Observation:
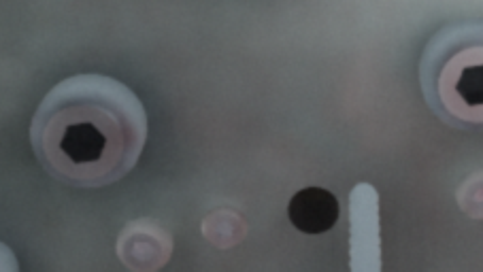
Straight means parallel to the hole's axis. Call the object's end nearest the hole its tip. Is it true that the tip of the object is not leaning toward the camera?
No
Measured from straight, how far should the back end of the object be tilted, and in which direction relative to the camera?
11°, toward the camera
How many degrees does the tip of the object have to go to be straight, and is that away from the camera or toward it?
11°, away from the camera
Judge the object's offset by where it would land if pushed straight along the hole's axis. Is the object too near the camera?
Yes
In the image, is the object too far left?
No
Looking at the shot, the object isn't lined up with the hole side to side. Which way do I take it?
Left
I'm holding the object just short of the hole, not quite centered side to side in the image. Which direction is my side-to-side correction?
Leftward.
